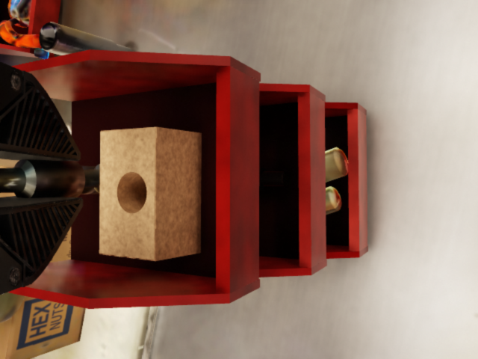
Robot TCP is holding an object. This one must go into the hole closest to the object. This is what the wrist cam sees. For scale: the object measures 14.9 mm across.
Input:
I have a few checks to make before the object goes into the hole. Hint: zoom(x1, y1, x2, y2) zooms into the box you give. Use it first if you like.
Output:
zoom(0, 70, 210, 280)
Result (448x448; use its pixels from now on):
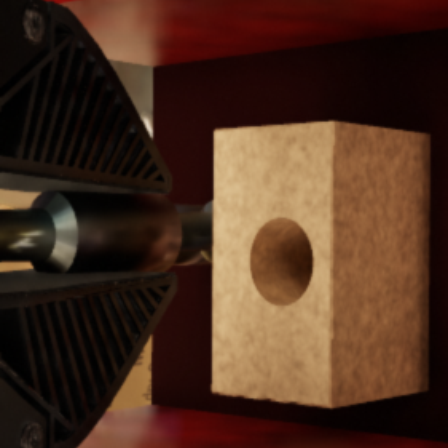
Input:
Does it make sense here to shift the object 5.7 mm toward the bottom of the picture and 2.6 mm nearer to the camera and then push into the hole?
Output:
Yes. It's already straight, so go ahead.
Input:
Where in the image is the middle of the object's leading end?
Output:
[154, 233]
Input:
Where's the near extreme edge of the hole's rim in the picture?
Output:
[313, 262]
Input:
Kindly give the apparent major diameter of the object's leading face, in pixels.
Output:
80 px
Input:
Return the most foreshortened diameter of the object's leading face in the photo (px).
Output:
53 px
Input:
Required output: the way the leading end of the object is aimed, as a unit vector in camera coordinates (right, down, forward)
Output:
[0.54, -0.01, 0.84]
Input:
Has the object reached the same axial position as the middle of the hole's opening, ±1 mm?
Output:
No
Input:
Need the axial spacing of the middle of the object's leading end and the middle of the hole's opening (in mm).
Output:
29.7 mm
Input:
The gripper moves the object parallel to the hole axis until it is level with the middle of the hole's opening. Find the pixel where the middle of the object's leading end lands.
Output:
[271, 234]
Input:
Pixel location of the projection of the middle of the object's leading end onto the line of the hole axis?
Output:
[164, 264]
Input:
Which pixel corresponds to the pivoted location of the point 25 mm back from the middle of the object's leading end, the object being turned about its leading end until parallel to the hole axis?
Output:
[31, 232]
